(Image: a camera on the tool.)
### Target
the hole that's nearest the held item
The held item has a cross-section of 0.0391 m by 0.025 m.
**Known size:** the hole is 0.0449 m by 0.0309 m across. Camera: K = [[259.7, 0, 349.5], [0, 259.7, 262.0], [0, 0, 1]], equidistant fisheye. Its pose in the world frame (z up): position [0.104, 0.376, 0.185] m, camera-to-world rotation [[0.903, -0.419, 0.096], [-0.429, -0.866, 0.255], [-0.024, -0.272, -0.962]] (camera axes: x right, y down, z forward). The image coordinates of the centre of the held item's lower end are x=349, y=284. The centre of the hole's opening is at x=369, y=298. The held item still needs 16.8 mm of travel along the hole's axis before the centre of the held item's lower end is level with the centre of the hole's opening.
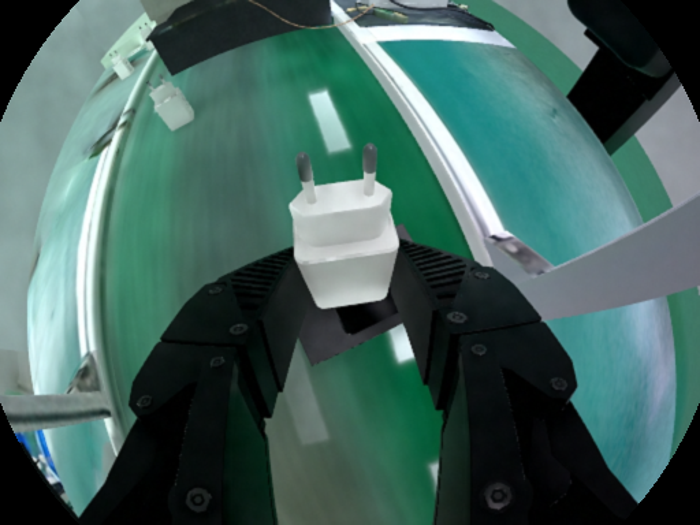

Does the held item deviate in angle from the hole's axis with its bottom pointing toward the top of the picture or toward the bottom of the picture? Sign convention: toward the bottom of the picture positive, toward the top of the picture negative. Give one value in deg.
+12
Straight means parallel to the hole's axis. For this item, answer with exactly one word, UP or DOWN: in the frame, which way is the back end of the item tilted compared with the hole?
UP
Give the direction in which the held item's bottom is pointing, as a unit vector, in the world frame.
[-0.08, -0.20, -0.98]
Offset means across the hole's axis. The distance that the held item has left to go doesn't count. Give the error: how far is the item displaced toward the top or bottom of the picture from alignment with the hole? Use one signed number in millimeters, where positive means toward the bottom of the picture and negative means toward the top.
-6.1 mm
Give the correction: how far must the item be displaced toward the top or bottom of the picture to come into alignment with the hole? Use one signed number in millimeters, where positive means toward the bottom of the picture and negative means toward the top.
+6.1 mm
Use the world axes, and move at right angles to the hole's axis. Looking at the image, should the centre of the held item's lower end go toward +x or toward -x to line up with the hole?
+x
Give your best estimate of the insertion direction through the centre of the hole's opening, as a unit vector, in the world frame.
[0.00, 0.00, -1.00]
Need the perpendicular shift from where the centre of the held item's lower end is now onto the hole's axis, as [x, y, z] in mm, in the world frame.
[8.0, -10.5, 0.0]
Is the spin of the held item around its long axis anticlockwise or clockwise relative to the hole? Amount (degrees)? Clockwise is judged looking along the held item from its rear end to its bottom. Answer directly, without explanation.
17° clockwise
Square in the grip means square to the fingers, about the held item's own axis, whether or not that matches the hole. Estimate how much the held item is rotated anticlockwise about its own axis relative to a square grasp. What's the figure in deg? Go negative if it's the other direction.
+6
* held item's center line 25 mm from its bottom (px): x=347, y=262
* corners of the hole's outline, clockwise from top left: x=325, y=292, x=390, y=261, x=412, y=305, x=346, y=337
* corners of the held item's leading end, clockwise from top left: x=312, y=269, x=379, y=259, x=388, y=299, x=316, y=310
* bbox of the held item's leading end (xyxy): [312, 259, 388, 310]
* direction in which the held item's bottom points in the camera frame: [0.04, 0.47, 0.88]
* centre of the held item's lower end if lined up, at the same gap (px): x=370, y=294
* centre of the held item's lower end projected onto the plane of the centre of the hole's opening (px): x=350, y=289
